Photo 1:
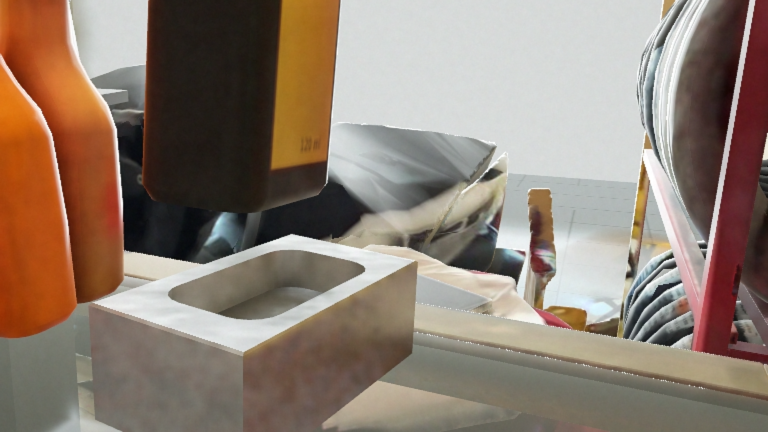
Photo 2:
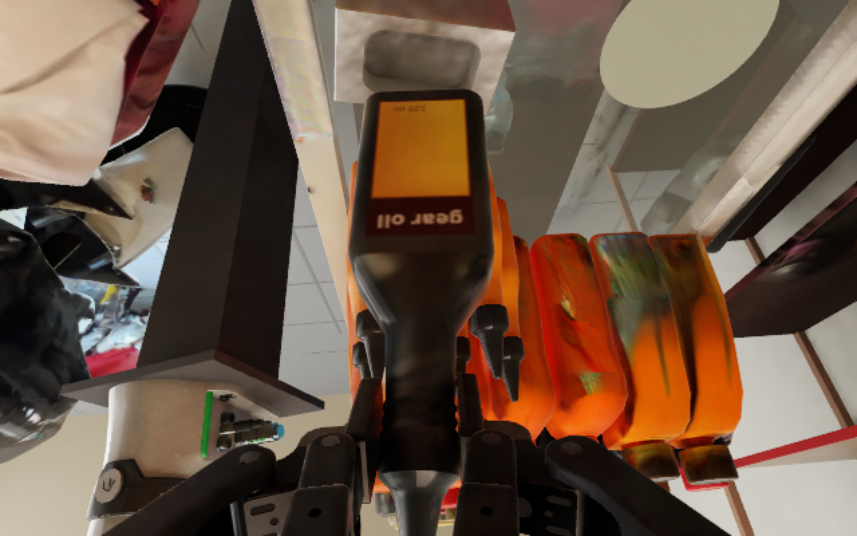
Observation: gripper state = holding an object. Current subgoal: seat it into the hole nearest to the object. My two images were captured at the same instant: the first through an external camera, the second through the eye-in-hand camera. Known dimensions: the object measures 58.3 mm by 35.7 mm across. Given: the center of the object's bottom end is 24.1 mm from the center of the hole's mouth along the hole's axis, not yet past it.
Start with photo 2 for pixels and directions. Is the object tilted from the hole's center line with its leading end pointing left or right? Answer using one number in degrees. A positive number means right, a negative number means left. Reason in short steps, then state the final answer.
Leading end at [424, 115]
50 mm back along its center line: [423, 189]
If it were straight, that would be at [432, 190]
The difference has a component of 8.7 px left
At about 2.21 px/mm, that's 8.7 / 2.21 = 3.9 mm
Its tail end leans asin(3.9 / 50) = 4° that way, so its leading end points right
Final answer: +4
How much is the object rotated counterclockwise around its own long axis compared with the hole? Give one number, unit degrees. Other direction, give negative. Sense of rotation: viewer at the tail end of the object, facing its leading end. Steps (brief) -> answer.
Across its leading end, its midline runs from [370, 117] to [478, 114]
Matched to the hole, that would run from [369, 107] to [477, 123]
So it's rolled about 13° counterclockwise
Final answer: +13
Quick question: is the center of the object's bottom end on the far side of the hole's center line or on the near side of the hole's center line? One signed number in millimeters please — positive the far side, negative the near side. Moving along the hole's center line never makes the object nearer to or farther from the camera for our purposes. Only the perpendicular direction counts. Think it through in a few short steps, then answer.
Photo 2: leading end at [424, 115], hole at [421, 68]
Photo 1: leading end at [242, 195], hole at [273, 279]
Let g be the gap along the axis, d the offset away from photo 2's camera, and s the offset to the right in photo 2
s ≈ -0.9 mm
In photo 2 it looks 22.5 mm out along the axis: 0.58 g + 0.81 d = 22.5
In photo 1 it looks 24.4 mm out along the axis: 0.94 g + 0.13 d - 0.3 s = 24.4
Solving: g = 24.2 mm, d = 10.4 mm
Final answer: +10.4
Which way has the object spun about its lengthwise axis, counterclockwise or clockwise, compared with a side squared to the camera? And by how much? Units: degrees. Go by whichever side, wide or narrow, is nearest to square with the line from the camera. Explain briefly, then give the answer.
Across its leading end, its midline runs from [370, 117] to [478, 114]
Square to the camera, that would run from [369, 114] to [478, 117]
So it's rolled about 4° counterclockwise
Final answer: 4° counterclockwise
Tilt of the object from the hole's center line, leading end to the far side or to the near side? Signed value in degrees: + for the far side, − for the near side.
+2
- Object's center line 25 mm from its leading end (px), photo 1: [247, 109]
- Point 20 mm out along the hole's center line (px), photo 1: [274, 213]
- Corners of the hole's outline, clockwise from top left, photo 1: [152, 294], [285, 246], [377, 266], [257, 326]
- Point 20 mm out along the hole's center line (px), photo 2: [423, 93]
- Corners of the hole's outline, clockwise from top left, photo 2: [366, 27], [485, 42], [467, 102], [361, 91]
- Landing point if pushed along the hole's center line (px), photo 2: [421, 85]
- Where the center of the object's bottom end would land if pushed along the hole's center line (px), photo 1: [242, 274]
